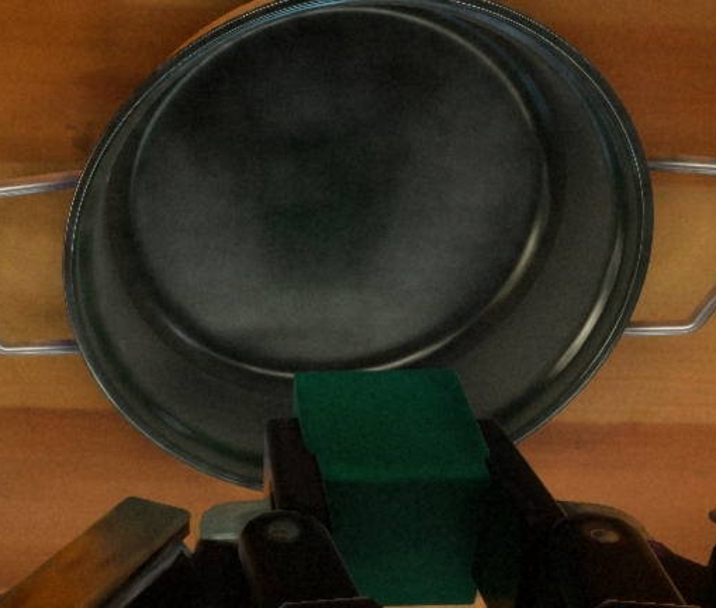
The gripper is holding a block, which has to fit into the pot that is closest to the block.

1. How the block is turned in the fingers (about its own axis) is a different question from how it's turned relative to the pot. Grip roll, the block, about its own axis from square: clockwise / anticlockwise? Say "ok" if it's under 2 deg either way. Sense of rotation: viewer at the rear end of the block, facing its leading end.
ok

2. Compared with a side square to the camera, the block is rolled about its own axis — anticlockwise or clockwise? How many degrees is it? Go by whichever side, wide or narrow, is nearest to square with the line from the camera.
clockwise, 15 deg

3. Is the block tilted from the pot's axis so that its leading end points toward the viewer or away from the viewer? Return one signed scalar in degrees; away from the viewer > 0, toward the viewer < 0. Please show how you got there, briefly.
Leading end at [368, 431]
20 mm back along its center line: [387, 507]
If it were straight, that would be at [388, 507]
The difference has a component of 0.4 px away from the viewer
At about 4.29 px/mm, that's 0.4 / 4.29 = 0.1 mm
Its rear end leans asin(0.1 / 20) = 0° that way
Answer: 0

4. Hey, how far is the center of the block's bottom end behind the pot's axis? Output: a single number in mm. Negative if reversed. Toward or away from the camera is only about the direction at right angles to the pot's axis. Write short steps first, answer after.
Leading end at [368, 431], pot at [354, 283]
Gap along the axis ≈ 1.6 mm
Pushed straight in, it lands at [367, 425]
Its miss has a component of 140.2 px away from the viewer
Scale that way ≈ 4.49 px/mm
Offset = 140.2 / 4.49 = 31.2 mm
Answer: 31.2
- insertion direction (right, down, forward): [-0.01, -0.53, 0.85]
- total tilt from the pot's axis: 0 deg
